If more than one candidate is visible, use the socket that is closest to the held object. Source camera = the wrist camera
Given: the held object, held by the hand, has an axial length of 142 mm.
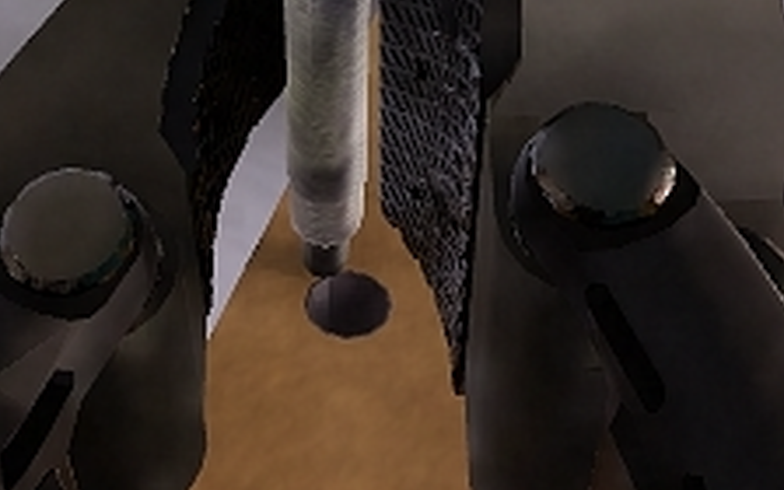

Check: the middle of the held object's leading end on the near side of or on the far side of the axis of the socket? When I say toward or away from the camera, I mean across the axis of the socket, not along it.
far side

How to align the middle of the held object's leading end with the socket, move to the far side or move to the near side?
near side

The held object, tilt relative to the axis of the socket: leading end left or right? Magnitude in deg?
left, 1°

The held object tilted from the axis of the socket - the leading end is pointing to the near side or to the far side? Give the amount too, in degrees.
far side, 17°

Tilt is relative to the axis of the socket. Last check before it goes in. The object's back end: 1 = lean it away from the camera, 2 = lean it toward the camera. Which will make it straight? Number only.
1
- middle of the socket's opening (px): [348, 303]
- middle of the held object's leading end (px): [324, 256]
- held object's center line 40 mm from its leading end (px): [329, 69]
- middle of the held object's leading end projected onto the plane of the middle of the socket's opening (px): [324, 265]
